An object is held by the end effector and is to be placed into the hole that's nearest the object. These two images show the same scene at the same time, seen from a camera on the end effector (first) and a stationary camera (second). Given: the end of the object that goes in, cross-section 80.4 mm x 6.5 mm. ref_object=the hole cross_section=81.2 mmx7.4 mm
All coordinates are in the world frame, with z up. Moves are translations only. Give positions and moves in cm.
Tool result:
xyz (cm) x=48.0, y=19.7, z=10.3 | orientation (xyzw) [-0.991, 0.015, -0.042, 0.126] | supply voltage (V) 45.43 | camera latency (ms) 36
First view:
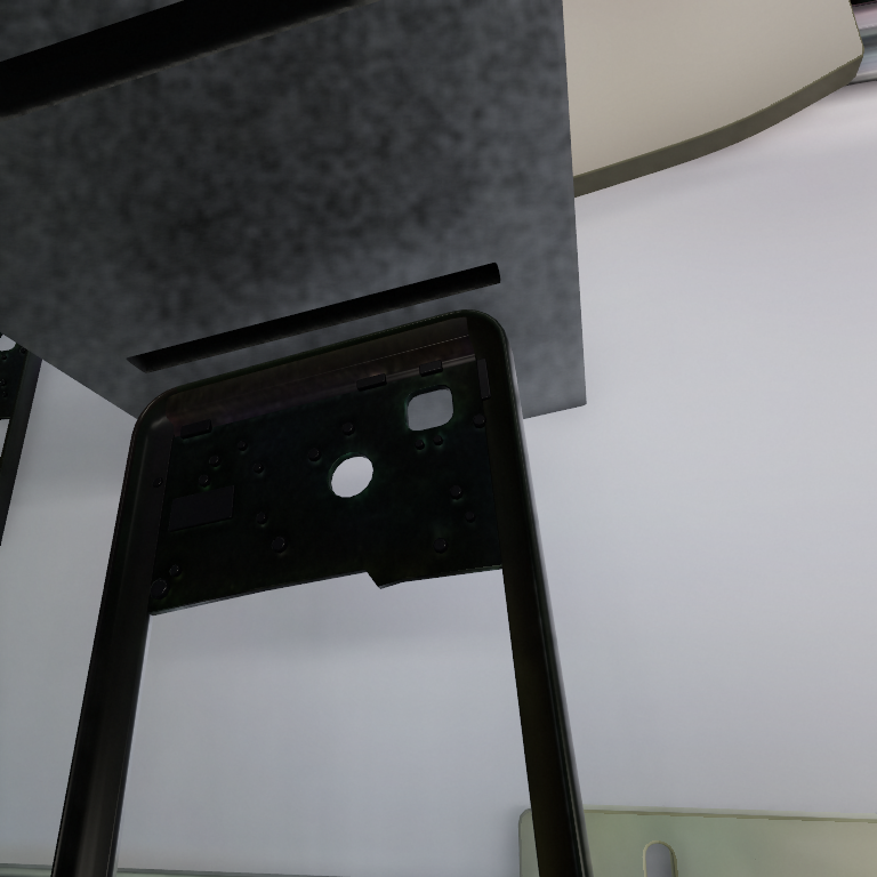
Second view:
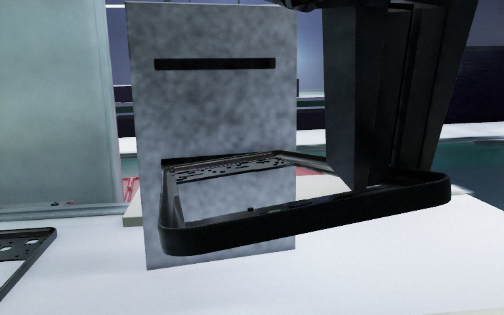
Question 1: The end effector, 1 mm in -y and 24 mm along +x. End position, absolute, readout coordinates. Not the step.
x=50.4, y=19.6, z=10.3
